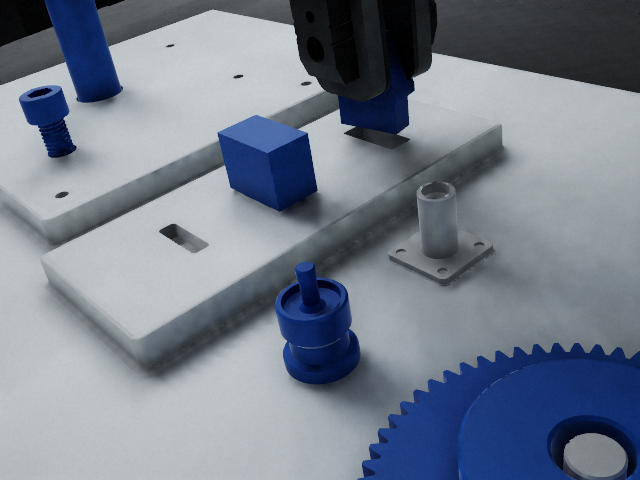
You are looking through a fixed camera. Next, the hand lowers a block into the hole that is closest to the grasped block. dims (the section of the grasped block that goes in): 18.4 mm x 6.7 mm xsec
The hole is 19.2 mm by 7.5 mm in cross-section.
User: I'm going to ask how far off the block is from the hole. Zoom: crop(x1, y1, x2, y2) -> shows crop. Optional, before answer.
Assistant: crop(310, 60, 430, 180)
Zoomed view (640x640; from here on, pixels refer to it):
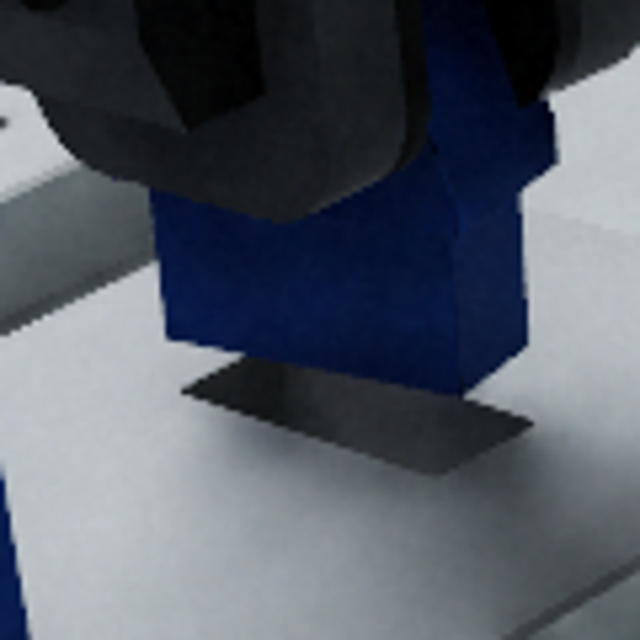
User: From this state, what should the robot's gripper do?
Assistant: Twist the block 10 deg clockwise, as seen from its tail end. Then push it straight in.
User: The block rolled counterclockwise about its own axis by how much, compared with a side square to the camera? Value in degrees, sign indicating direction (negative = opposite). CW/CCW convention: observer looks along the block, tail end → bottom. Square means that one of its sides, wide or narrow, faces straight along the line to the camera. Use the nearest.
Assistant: -36
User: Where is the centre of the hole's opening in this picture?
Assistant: (354,404)
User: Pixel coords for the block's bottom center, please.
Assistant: (345,341)
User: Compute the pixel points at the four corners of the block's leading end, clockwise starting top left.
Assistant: (164,339), (236,289), (531,344), (461,398)
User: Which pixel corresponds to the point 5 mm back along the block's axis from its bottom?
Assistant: (337,252)
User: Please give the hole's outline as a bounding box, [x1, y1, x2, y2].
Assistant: [177, 339, 538, 473]
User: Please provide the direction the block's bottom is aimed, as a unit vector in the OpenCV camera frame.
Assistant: [0.12, 0.83, 0.54]
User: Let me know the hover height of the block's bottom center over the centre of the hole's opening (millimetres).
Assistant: 3.7 mm
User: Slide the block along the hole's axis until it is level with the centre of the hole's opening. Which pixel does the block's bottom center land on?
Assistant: (352,406)
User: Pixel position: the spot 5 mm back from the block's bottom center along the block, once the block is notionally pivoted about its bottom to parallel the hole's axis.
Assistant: (334,252)
